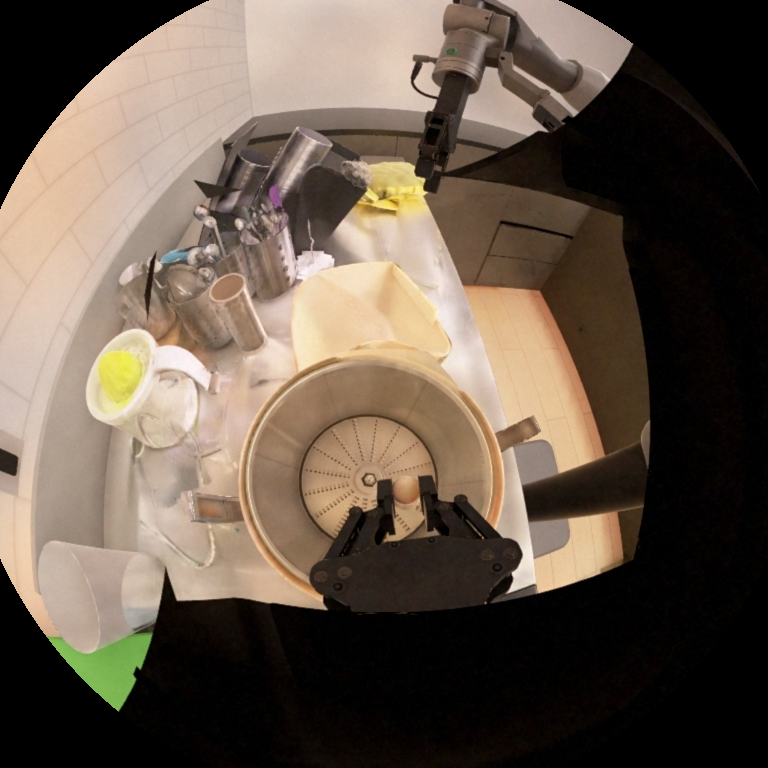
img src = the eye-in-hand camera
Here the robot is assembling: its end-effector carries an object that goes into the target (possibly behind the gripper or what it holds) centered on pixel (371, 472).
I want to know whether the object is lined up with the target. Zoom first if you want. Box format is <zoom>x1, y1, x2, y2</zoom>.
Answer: <zoom>200, 200, 670, 670</zoom>
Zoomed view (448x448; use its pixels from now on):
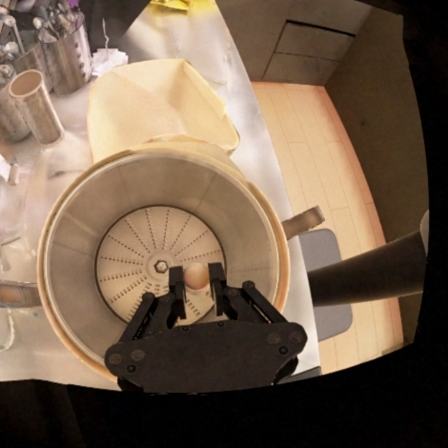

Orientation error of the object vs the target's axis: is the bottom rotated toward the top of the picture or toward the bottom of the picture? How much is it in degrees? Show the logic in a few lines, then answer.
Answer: Bottom at (195, 281)
20 mm back along its center line: (196, 277)
If it were straight, that would be at (199, 278)
The difference has a component of 1.2 px toward the top of the picture
At about 1.51 px/mm, that's 1.2 / 1.51 = 0.8 mm
Its rear end leans asin(0.8 / 20) = 2° that way, so its bottom points toward the bottom of the picture
=> 2° down

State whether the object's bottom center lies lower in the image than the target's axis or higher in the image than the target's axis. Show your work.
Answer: Bottom at (195, 281), target at (163, 259)
Gap along the axis ≈ 1.9 mm
Pushed straight in, it lands at (194, 281)
Its miss has a component of 21.9 px toward the bottom of the picture
Scale that way ≈ 1.35 px/mm
Offset = 21.9 / 1.35 = 16.2 mm
=> Lower

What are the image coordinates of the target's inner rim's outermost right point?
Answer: (276, 257)

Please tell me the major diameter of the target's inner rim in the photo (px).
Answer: 231

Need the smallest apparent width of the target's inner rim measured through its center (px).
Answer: 223

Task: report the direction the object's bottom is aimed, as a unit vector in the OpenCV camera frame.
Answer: [0.03, 0.48, 0.88]

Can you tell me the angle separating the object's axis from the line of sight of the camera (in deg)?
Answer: 7
